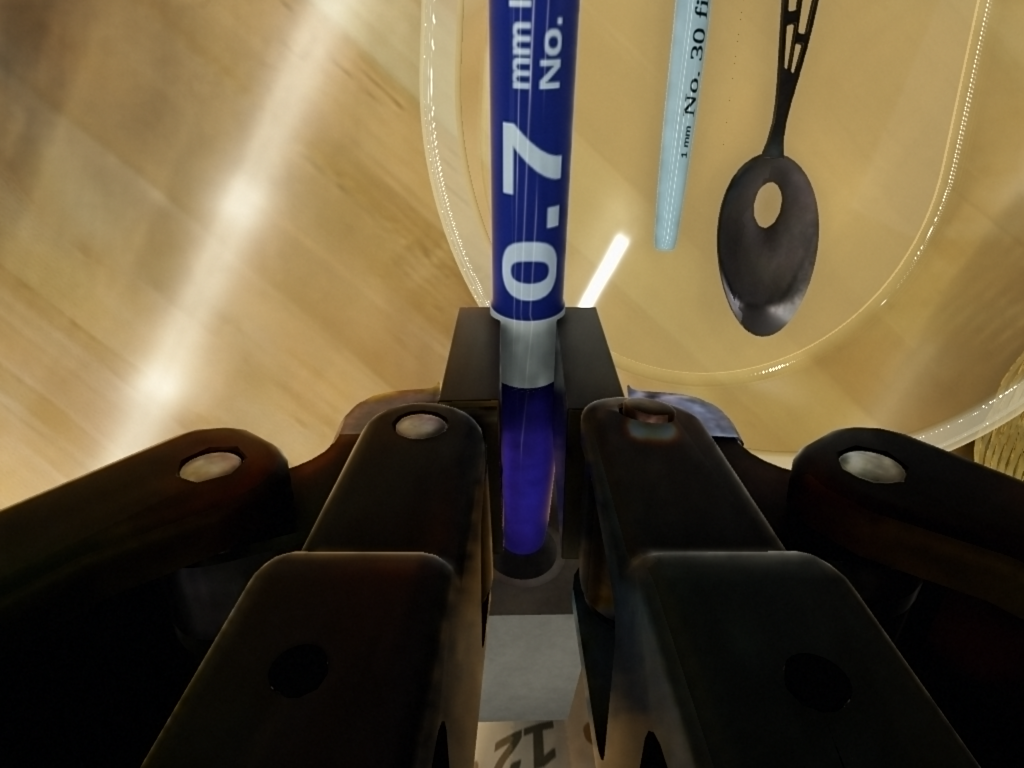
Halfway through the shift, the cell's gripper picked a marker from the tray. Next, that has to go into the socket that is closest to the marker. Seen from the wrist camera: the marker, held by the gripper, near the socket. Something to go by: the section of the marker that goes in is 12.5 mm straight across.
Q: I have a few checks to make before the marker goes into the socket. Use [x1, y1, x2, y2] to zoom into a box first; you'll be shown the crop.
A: [400, 410, 660, 670]
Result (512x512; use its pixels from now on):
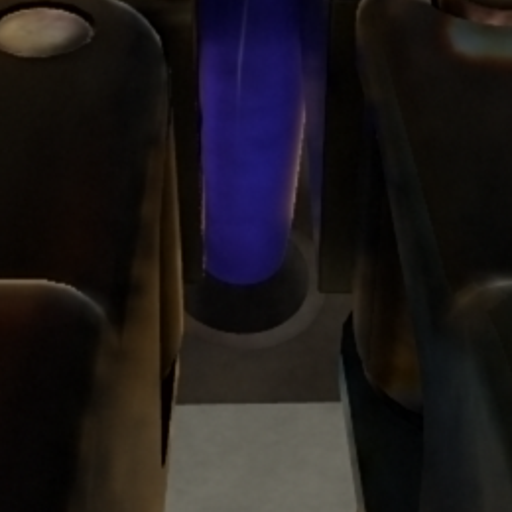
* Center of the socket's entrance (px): (238, 272)
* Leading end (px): (241, 249)
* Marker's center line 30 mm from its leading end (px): (246, 38)
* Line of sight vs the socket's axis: 39°
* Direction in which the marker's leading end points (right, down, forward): [0.00, 0.81, 0.58]
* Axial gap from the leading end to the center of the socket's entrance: 3.2 mm
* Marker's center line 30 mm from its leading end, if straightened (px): (268, 39)
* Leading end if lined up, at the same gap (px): (240, 253)
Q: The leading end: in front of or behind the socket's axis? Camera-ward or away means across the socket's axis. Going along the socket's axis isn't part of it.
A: Behind
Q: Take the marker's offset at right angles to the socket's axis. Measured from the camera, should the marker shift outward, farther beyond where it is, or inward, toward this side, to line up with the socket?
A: Inward
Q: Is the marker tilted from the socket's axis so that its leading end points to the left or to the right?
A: Right
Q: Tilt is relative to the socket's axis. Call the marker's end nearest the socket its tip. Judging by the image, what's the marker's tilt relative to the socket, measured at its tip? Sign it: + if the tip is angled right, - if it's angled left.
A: 4°
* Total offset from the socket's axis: 0.7 mm
